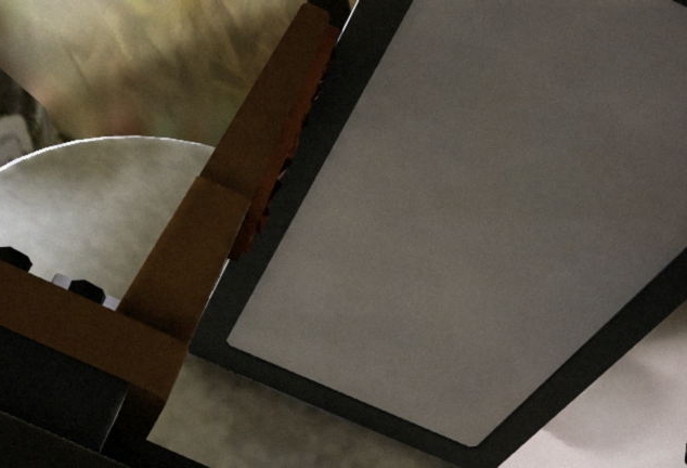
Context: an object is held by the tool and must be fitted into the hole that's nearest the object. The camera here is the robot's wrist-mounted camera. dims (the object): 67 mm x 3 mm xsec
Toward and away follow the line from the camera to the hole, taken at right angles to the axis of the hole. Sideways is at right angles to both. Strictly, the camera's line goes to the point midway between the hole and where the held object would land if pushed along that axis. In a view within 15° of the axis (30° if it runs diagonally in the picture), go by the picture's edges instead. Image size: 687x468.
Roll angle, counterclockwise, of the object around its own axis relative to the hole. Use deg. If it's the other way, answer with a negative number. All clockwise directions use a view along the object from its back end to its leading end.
0
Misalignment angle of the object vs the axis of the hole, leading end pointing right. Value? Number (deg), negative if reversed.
1
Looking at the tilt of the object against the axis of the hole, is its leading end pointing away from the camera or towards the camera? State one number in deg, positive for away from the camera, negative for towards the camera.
2
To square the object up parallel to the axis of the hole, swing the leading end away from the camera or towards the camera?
towards
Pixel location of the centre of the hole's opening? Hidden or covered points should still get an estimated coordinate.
[209, 350]
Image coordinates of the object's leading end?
[338, 410]
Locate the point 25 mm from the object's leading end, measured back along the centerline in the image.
[389, 344]
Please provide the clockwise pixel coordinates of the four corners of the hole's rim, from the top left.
[56, 272], [363, 408], [359, 428], [46, 289]
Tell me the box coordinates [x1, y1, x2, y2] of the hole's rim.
[46, 272, 363, 428]
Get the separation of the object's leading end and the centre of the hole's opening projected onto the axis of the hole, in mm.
2
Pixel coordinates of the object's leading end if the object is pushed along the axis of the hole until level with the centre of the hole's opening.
[333, 415]
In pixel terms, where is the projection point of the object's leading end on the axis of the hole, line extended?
[212, 345]
